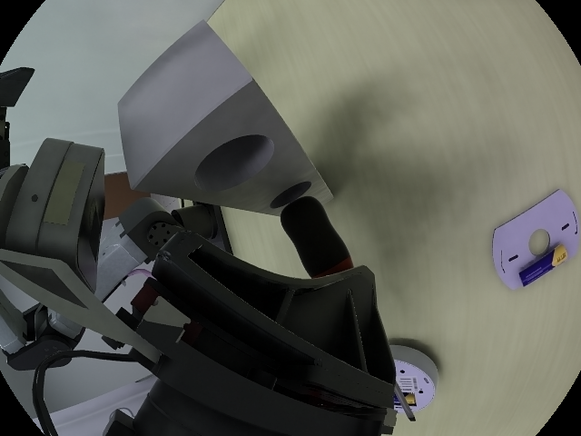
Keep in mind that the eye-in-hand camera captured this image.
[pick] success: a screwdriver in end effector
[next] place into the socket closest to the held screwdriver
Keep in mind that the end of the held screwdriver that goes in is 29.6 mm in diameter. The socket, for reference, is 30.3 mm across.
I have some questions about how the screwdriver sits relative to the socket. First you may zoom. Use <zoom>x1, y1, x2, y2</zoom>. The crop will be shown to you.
<zoom>230, 150, 380, 300</zoom>
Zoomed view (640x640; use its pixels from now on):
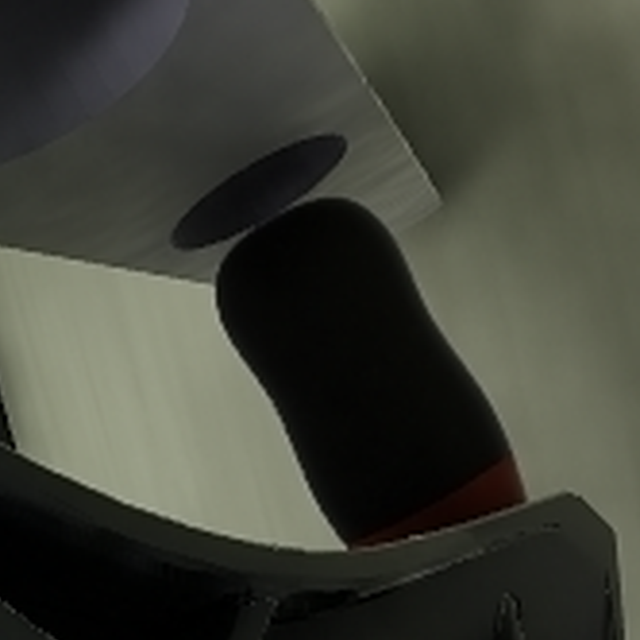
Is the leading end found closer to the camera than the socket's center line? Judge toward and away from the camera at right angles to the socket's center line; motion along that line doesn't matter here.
no
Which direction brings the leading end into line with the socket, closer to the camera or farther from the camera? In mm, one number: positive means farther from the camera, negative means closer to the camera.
-8.4
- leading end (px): (275, 224)
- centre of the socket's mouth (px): (260, 194)
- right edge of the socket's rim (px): (348, 141)
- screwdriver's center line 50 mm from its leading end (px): (434, 509)
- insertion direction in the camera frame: [-0.50, -0.85, 0.19]
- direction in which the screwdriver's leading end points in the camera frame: [-0.48, -0.86, 0.19]
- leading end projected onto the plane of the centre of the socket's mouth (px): (266, 208)
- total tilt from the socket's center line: 1 degree
